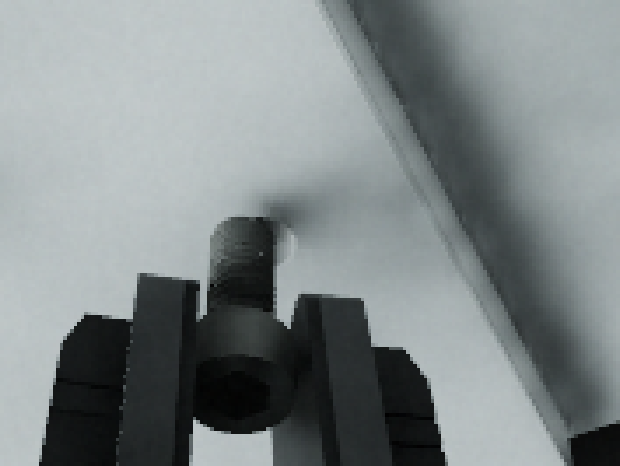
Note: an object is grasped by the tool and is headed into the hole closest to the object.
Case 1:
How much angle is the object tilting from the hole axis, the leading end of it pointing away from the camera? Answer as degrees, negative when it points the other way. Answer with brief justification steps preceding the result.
If it were straight, the object would be seen about 42° from end-on
It's seen about 38° from end-on
Its tail end leans 42 - 38 = 4° closer to the camera, so its leading end points farther from the camera
Answer: 4

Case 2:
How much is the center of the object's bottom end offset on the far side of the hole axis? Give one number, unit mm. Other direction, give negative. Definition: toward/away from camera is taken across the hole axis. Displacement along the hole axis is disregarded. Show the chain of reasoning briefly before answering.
Leading end at (242, 239), hole at (260, 244)
Gap along the axis ≈ 4.6 mm
Pushed straight in, it lands at (244, 216)
Its miss has a component of 27.0 px closer to the camera
Scale that way ≈ 5.67 px/mm
Offset = 27.0 / 5.67 = 4.8 mm
Answer: -4.8

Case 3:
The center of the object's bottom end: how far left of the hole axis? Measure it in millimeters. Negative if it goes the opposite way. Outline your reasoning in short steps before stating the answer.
Leading end at (242, 239), hole at (260, 244)
Gap along the axis ≈ 4.6 mm
Pushed straight in, it lands at (244, 216)
Its miss has a component of 17.7 px left
Scale that way ≈ 7.63 px/mm
Offset = 17.7 / 7.63 = 2.3 mm
Answer: 2.3
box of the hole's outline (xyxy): [226, 218, 294, 268]
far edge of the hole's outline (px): (258, 268)
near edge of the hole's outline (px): (262, 218)
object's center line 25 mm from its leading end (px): (238, 376)
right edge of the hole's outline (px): (294, 246)
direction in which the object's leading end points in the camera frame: [-0.05, -0.38, 0.92]
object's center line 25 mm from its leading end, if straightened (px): (232, 387)
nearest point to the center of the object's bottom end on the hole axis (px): (259, 268)
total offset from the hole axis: 5.3 mm
